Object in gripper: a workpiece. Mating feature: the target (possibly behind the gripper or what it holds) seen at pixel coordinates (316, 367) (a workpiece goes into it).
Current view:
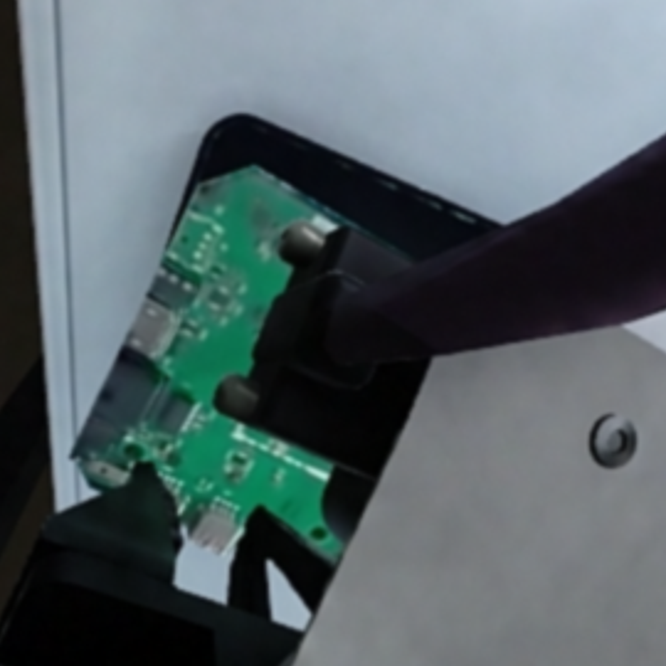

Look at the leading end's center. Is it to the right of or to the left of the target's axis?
left

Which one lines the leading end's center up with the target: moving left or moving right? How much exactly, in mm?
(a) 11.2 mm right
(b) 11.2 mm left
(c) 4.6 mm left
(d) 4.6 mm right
a

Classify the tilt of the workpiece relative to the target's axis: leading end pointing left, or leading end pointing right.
left

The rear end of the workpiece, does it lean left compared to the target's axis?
no

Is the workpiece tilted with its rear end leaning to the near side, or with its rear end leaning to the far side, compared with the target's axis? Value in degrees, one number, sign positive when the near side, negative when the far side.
6

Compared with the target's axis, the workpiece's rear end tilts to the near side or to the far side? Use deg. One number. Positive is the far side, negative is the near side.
-6

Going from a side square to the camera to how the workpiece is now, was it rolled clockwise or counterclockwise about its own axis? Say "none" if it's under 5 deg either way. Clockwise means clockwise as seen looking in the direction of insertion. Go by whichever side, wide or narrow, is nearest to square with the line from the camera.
counterclockwise

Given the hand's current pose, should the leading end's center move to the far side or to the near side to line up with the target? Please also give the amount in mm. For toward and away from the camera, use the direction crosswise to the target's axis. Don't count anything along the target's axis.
near side, 4.4 mm

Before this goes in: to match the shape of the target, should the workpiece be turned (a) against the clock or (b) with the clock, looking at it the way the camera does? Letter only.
a

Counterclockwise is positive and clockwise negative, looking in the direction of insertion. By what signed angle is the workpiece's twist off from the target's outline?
-7°

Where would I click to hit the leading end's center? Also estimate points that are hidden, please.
(287, 406)

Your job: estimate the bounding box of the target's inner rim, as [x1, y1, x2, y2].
[103, 106, 592, 532]

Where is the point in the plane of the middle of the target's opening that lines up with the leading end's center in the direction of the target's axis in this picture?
(284, 388)

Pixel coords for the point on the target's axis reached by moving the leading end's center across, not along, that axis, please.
(322, 384)
